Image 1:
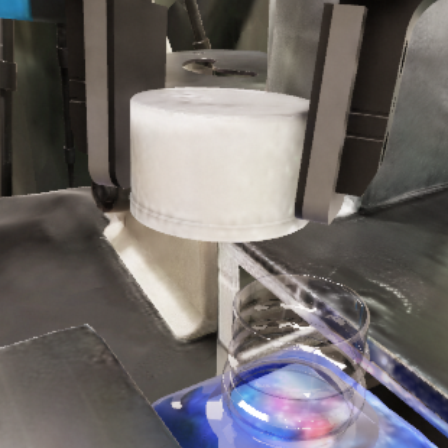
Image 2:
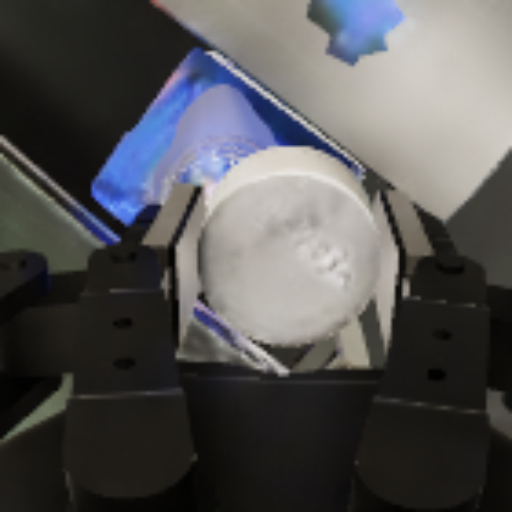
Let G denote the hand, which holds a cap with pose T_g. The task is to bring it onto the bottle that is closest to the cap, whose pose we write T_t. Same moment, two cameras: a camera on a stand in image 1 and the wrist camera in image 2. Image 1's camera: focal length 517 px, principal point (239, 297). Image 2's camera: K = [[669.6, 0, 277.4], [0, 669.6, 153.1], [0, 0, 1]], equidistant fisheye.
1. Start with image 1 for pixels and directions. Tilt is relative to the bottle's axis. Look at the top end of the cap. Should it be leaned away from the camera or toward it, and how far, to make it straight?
Toward the camera, 5 degrees
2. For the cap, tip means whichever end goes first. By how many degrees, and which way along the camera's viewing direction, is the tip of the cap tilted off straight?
5° toward the camera
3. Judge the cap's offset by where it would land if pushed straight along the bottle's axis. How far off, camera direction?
2.9 mm too far from the camera.
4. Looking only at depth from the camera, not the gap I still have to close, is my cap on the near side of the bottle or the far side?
It's on the far side.
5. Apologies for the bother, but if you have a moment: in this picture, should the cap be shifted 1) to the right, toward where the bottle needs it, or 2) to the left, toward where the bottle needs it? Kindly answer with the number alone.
1
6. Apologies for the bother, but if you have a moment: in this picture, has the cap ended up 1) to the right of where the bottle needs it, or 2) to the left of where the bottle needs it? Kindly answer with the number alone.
2
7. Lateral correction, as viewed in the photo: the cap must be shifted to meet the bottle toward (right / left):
Right
